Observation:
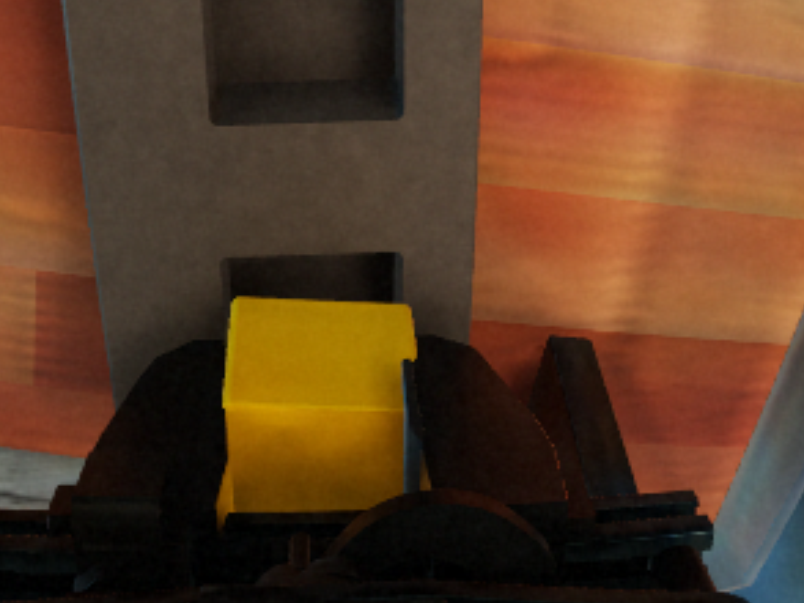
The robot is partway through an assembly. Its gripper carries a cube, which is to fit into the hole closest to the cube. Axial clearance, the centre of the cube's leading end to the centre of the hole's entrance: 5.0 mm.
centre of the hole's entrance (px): (313, 330)
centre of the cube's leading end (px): (316, 369)
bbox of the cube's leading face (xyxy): [227, 293, 411, 437]
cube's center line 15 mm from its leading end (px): (317, 427)
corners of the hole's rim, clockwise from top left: (219, 257), (403, 251), (400, 396), (230, 402)
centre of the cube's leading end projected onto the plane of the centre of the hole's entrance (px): (315, 351)
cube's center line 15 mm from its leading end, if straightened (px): (318, 427)
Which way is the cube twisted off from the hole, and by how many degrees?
Clockwise, 5°
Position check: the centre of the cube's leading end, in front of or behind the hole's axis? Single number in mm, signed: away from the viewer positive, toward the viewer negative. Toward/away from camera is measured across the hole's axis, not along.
4
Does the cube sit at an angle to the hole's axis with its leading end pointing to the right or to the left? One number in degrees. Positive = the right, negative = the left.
1
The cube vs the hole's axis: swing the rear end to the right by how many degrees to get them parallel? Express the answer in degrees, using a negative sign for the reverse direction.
1
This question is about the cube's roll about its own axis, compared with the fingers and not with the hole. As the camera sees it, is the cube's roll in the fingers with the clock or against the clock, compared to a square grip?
with the clock
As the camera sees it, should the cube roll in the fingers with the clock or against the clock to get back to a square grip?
against the clock
